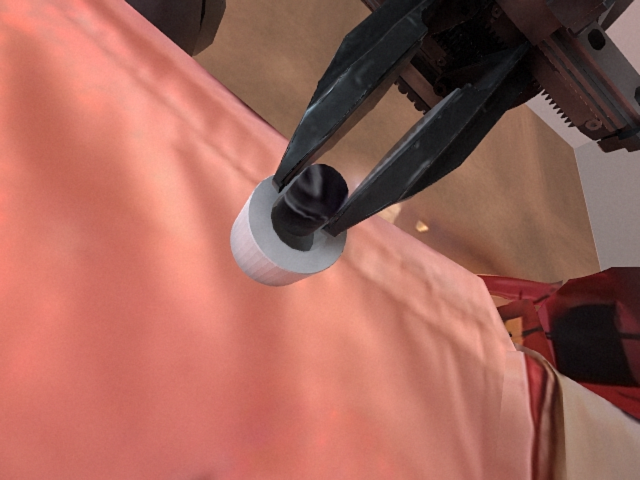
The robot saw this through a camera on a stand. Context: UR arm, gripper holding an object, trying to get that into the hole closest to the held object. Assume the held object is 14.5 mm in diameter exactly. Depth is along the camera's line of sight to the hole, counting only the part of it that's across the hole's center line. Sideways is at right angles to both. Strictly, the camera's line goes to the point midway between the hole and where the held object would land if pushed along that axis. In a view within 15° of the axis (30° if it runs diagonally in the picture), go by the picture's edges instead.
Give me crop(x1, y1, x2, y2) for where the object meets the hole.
crop(240, 170, 360, 290)
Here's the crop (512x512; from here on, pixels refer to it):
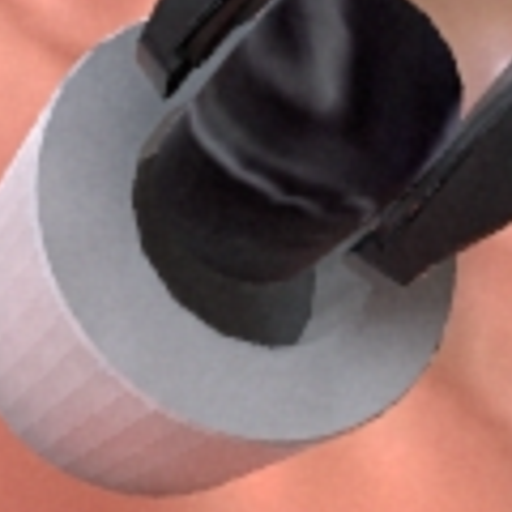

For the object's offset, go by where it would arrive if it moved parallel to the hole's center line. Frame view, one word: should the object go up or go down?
down

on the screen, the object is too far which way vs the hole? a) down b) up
b

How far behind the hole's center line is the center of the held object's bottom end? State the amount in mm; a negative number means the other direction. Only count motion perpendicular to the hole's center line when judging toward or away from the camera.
-0.5

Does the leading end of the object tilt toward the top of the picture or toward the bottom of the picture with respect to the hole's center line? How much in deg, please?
Down, 1°

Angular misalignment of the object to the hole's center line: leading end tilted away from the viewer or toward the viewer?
Toward

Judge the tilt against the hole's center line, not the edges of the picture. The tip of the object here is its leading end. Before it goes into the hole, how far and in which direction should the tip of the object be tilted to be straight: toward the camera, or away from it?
3° away from the camera
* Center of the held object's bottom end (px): (247, 191)
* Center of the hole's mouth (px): (264, 214)
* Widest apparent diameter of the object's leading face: 198 px
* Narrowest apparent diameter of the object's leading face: 159 px
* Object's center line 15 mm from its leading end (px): (345, 94)
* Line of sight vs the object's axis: 36°
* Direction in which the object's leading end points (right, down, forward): [-0.48, 0.34, 0.81]
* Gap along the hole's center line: 1.2 mm
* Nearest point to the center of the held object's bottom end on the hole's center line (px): (270, 209)
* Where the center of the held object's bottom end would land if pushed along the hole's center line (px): (241, 196)
